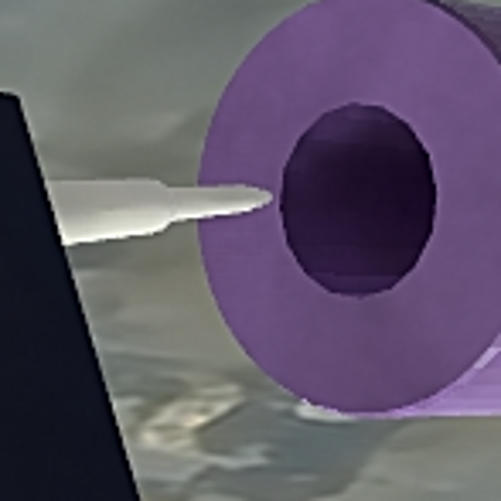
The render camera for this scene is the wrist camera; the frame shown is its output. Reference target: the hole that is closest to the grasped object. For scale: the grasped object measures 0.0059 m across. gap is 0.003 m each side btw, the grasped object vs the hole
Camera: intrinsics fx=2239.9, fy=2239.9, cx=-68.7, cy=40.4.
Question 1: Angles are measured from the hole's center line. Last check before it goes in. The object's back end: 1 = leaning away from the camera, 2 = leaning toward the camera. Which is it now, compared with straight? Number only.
1

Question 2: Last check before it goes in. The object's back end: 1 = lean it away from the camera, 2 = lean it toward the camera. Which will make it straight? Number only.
2

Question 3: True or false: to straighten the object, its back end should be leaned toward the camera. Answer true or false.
true

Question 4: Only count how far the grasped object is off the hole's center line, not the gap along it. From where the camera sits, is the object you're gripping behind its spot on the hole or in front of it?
Behind

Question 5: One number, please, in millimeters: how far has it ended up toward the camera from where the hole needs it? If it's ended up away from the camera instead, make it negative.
-5 mm

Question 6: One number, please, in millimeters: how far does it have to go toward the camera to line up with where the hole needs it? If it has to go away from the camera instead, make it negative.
+5 mm

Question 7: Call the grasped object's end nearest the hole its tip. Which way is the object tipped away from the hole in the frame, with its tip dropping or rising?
rising
